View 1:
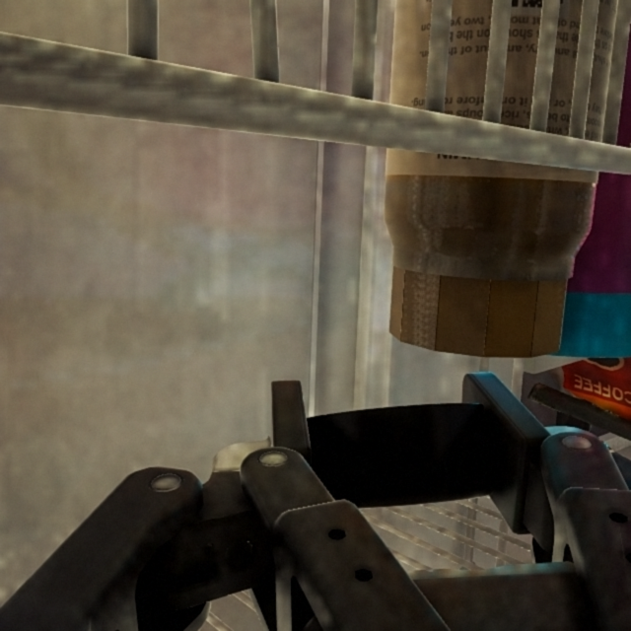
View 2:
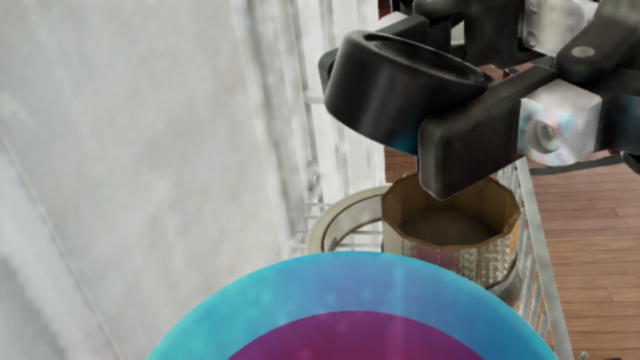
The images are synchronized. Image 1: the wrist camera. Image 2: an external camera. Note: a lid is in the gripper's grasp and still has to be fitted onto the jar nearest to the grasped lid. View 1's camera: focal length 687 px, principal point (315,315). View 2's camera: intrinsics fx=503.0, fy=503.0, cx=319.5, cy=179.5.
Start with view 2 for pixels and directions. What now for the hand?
Tilt the lid's back end 22° left and 12° towards the camera, pivoting on its leading end. Shift the lid 13.8 mm right and 11.5 mm towards the camera. Then push it straight on.
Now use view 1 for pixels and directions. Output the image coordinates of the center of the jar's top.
(474,338)
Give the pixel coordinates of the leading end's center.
(389,414)
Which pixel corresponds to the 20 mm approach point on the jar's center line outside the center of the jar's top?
(466,422)
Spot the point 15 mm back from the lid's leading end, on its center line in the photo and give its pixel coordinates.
(395,479)
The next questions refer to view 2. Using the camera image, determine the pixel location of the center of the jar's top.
(448,204)
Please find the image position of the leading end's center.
(397,123)
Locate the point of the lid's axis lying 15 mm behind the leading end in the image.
(417,73)
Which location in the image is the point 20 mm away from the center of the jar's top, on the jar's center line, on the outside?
(450,141)
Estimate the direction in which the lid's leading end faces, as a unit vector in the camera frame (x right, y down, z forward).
[-0.29, 0.86, 0.43]
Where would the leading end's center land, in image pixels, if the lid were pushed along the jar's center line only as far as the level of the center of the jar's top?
(399,181)
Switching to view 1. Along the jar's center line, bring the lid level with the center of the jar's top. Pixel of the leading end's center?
(394,333)
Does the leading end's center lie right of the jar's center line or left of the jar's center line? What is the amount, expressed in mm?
Left, 17.9 mm
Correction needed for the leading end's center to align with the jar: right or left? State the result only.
Right
